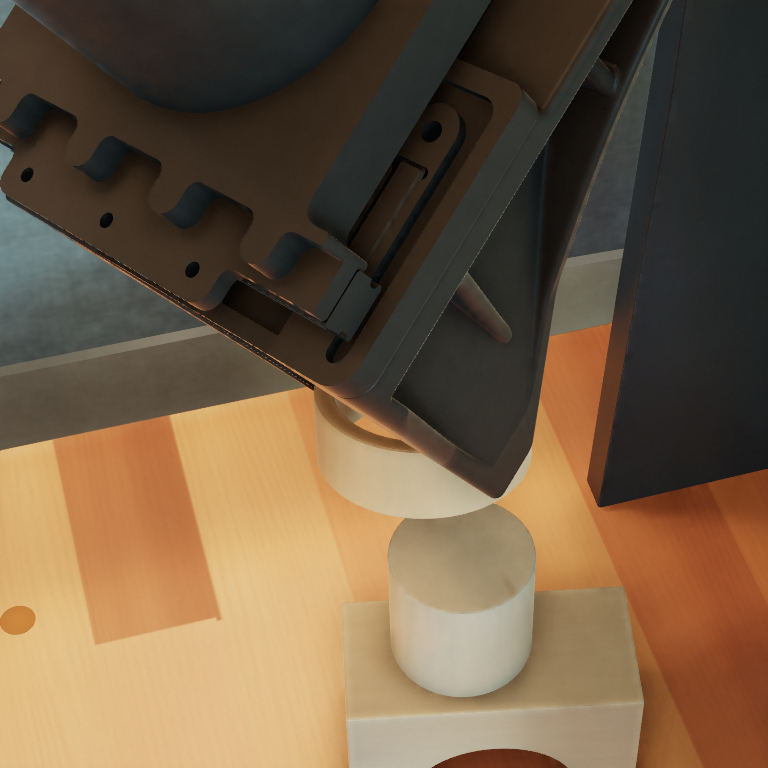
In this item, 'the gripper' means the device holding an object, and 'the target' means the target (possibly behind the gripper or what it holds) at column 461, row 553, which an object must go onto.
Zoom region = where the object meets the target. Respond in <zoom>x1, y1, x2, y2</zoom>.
<zoom>230, 330, 580, 680</zoom>
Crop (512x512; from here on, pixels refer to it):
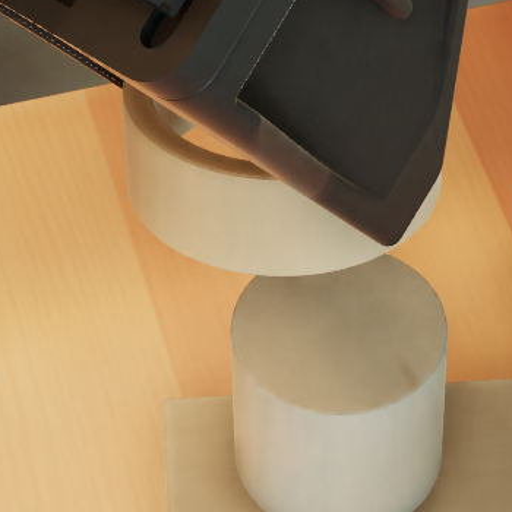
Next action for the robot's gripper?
Swing the object's back end 12° closer to the camera, pivoting on its bottom. Move the object 7.0 mm right and 6.3 mm closer to the camera. Then slide it straight on.
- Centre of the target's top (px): (339, 326)
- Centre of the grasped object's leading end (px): (283, 180)
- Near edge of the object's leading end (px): (283, 278)
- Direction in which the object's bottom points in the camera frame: [0.02, 0.82, 0.57]
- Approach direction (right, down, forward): [0.03, 0.68, 0.73]
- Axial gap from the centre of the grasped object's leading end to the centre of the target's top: 22.3 mm
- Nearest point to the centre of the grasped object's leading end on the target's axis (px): (339, 217)
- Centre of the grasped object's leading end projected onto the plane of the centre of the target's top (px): (285, 289)
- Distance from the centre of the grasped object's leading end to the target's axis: 9.5 mm
